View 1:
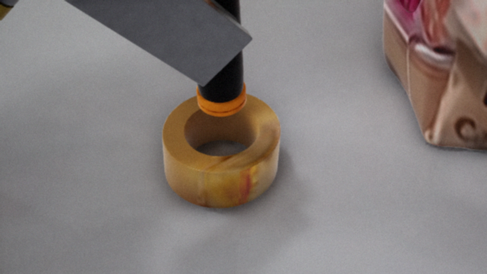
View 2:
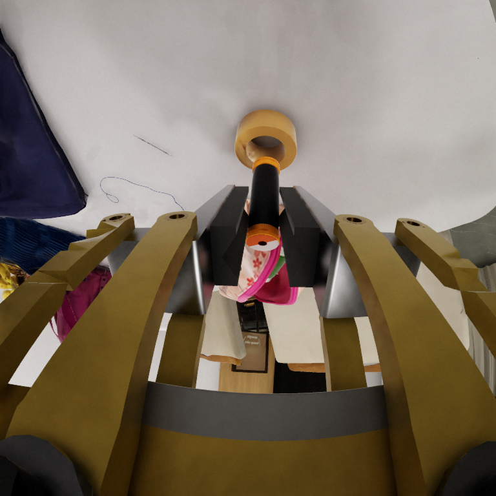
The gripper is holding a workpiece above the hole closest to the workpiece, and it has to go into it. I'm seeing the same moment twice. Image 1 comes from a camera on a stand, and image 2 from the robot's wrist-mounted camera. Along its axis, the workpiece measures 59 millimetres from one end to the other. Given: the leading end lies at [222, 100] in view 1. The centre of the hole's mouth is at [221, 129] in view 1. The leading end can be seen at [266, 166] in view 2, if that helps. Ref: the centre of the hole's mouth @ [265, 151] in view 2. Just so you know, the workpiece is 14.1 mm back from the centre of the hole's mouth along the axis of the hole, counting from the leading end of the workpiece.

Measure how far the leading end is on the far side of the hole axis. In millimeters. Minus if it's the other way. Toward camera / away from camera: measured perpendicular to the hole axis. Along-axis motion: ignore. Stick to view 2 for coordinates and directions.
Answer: 0.5

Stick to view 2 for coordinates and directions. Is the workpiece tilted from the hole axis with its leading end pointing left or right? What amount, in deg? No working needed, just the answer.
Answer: 0°

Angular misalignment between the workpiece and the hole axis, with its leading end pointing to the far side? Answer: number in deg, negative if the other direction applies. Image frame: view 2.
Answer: 4

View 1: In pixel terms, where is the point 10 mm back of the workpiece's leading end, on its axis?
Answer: [220, 79]

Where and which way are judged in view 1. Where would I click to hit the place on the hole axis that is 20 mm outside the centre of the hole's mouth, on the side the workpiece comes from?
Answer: [221, 89]

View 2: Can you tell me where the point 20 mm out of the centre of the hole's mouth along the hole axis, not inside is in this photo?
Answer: [265, 172]

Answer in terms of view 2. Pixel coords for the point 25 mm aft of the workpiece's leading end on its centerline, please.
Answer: [265, 194]

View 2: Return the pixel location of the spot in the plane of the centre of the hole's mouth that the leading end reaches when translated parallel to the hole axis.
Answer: [266, 152]

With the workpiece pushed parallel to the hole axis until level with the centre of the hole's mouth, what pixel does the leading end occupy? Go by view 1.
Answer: [222, 127]
